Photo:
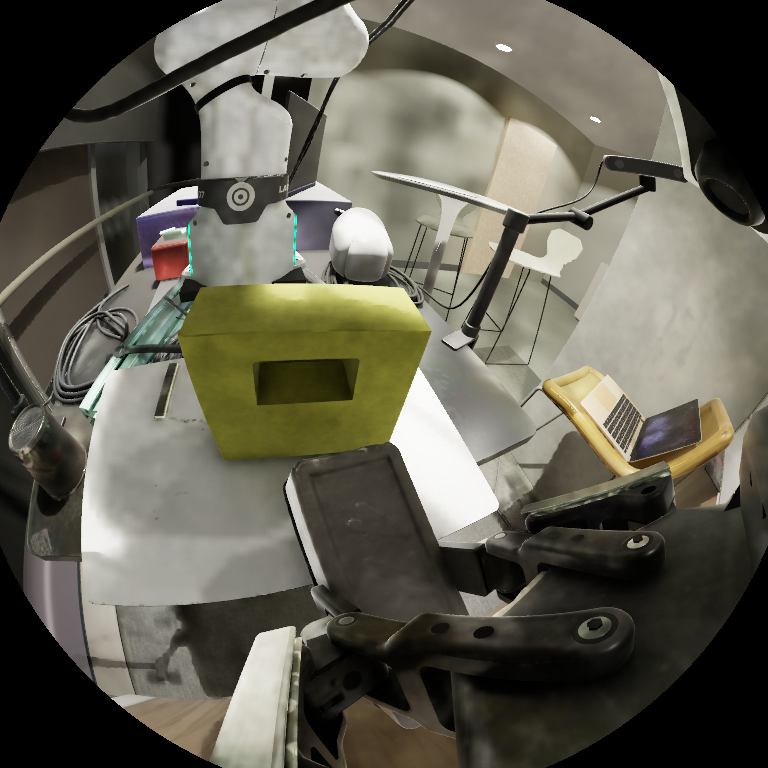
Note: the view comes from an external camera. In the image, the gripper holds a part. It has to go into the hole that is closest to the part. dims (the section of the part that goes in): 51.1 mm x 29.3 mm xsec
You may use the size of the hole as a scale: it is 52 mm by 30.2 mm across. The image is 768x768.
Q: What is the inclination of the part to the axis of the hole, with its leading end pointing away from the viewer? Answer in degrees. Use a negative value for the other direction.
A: -14

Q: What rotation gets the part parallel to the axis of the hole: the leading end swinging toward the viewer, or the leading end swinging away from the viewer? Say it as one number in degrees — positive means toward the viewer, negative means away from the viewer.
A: -14

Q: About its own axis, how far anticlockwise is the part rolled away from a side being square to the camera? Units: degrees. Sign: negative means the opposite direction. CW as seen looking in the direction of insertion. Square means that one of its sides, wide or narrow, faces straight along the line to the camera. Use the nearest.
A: -20

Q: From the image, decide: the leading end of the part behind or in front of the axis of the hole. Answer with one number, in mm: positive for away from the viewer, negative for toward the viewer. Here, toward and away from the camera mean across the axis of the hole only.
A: +13.9

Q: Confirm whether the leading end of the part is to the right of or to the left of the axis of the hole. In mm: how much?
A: Right, 8.4 mm

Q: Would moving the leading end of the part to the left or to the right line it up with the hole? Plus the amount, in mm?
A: Left, 8.4 mm

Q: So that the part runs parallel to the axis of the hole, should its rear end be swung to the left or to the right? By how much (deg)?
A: Left, 8°

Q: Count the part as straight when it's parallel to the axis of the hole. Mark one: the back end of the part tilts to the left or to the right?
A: right

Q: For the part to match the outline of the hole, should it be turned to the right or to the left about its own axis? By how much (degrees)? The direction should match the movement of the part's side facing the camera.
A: Left, 8°

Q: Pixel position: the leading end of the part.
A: (335, 459)

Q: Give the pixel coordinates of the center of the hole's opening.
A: (305, 382)

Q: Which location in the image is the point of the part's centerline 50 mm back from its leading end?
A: (374, 563)

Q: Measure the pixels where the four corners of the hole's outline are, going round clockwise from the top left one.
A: (249, 362), (360, 358), (352, 400), (257, 405)

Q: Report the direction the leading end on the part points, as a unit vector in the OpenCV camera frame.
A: [-0.36, -0.83, 0.42]

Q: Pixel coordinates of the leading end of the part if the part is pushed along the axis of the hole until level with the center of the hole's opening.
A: (324, 398)

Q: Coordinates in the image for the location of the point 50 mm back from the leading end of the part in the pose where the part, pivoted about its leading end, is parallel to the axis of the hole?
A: (360, 568)
